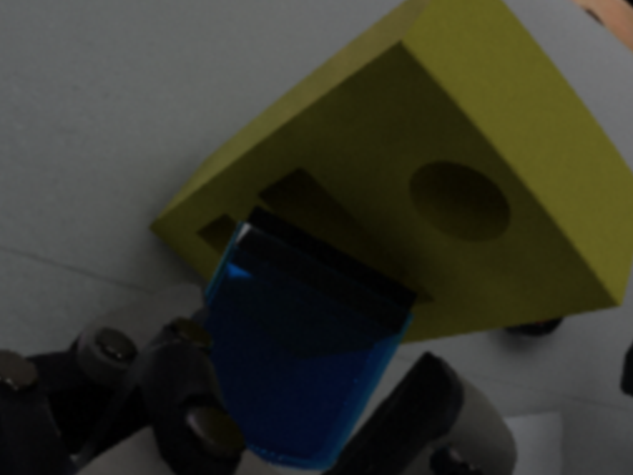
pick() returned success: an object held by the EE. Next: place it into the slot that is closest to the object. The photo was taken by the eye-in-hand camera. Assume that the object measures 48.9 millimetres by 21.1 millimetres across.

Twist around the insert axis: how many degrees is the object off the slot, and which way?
18°, counterclockwise

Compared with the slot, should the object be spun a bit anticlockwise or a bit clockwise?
clockwise

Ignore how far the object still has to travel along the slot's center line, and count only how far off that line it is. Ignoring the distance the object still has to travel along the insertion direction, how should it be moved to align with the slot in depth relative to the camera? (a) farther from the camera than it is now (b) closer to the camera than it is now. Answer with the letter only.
a

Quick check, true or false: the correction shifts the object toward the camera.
False

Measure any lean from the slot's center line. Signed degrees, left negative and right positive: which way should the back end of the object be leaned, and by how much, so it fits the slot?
-5°

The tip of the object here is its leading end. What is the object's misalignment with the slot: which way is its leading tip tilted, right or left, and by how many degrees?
Left, 5 degrees

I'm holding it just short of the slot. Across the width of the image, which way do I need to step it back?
To the right.

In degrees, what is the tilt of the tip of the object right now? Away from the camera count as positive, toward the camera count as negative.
-12°

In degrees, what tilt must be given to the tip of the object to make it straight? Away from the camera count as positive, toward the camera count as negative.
+12°

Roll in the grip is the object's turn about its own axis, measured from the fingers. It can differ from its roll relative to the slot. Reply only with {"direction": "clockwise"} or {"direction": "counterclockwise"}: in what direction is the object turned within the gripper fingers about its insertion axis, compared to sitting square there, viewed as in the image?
{"direction": "counterclockwise"}

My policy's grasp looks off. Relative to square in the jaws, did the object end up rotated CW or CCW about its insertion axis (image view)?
CCW

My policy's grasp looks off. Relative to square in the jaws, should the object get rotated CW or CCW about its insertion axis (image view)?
CW
